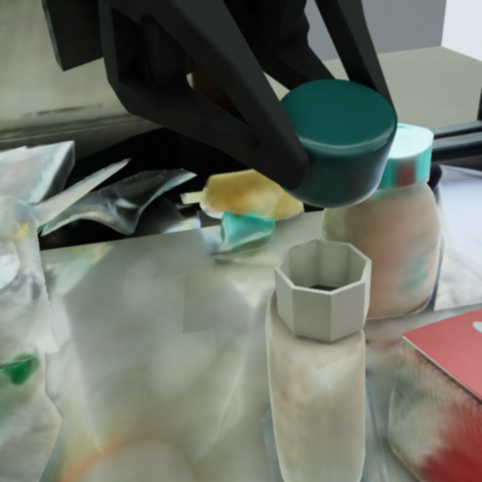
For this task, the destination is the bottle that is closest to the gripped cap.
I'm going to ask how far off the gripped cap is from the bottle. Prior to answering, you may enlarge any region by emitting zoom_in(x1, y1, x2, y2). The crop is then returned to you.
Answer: zoom_in(150, 60, 440, 350)
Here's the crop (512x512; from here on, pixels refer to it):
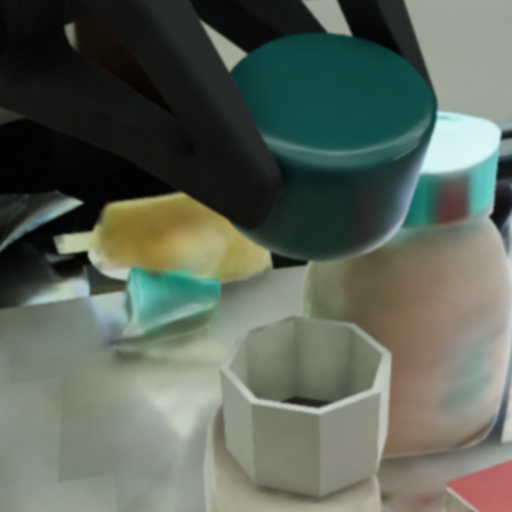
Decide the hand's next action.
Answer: Swing the gripped cap's rear end 7.7° to the left and 20.6° away from the viewer, pivoting on its leading end. Shift the gripped cap 1.3 mm to the left and 23.9 mm toward the viewer. Then push it straight on.
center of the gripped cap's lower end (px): (311, 188)
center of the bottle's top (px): (305, 360)
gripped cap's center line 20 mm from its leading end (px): (328, 102)
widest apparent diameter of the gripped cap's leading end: 193 px
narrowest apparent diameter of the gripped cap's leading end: 135 px
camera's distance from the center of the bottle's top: 15.4 cm
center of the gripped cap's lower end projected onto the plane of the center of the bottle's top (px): (312, 291)
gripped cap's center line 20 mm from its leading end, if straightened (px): (311, 82)
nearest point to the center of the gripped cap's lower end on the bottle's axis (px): (304, 248)
